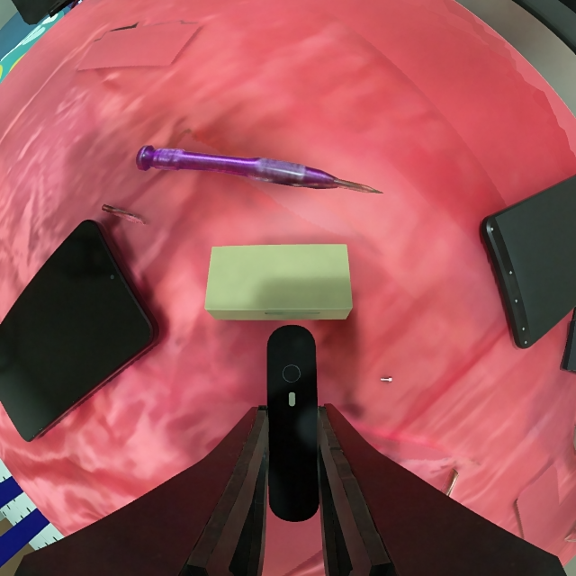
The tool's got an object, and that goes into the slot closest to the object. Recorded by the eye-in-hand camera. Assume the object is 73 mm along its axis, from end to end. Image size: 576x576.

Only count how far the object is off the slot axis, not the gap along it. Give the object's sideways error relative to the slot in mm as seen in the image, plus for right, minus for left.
-0.6 mm
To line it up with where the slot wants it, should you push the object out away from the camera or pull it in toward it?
Pull in
